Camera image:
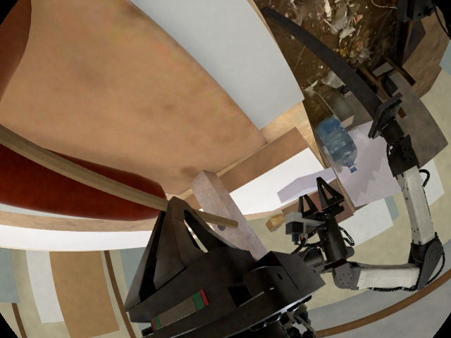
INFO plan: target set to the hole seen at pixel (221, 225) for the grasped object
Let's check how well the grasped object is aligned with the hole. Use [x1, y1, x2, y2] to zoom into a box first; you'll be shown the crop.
[180, 170, 280, 270]
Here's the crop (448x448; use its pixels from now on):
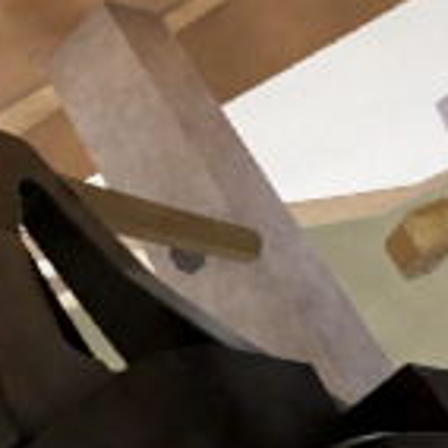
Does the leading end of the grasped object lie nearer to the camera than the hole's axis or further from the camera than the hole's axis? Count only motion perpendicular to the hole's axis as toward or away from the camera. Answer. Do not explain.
Nearer
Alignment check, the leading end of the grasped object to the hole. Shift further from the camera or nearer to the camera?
Further
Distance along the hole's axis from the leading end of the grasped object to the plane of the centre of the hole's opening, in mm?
10.6 mm
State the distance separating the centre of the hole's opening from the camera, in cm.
22.8 cm
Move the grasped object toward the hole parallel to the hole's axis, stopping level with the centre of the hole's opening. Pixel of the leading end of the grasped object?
(268, 242)
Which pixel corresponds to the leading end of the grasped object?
(247, 246)
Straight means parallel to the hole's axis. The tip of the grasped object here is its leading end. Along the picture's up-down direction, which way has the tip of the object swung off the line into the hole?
Downward
